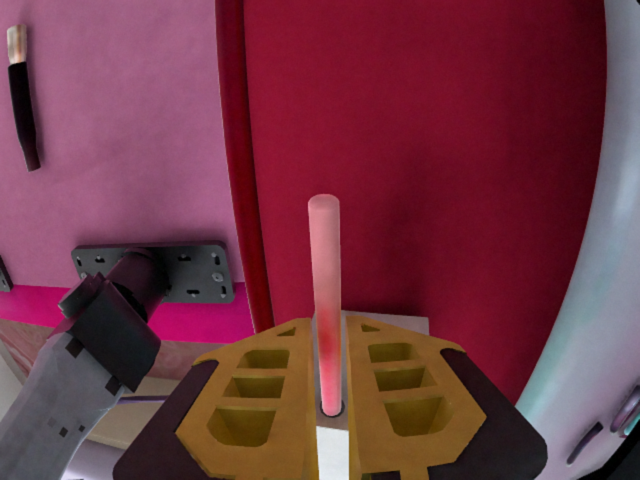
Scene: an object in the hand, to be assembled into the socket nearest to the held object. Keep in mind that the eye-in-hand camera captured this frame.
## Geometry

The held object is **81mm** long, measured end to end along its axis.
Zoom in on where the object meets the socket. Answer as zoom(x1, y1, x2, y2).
zoom(270, 340, 390, 460)
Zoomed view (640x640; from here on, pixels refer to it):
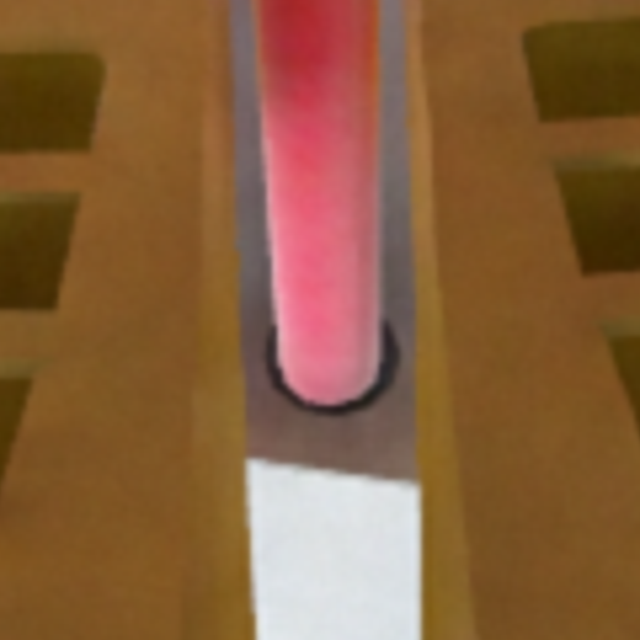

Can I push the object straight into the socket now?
Not yet. Move the object 2 mm farther from the camera. Then guide it straight in.

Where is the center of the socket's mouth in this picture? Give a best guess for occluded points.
[332, 355]

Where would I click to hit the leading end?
[330, 364]

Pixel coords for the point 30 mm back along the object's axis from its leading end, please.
[319, 90]

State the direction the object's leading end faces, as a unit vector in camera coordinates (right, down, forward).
[0.05, 0.88, 0.47]

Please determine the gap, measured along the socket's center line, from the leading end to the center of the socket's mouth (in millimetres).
2 mm

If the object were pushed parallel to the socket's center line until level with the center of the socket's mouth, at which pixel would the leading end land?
[330, 382]

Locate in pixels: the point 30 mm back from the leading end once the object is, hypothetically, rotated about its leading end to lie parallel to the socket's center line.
[322, 81]
